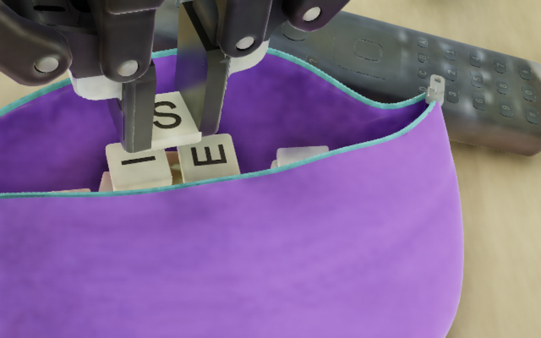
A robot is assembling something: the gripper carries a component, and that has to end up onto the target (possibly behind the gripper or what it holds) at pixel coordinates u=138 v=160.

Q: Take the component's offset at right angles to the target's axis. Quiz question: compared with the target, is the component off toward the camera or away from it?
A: Away from it

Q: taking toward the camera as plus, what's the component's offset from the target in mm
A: -0.8 mm

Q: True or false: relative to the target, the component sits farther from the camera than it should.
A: True

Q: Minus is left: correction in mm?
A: -8.4 mm

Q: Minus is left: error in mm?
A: 8.4 mm

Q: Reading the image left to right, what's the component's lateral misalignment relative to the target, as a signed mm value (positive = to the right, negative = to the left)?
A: +8.4 mm

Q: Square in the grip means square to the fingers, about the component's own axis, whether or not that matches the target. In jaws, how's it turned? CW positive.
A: +5°

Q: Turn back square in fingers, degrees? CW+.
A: -5°
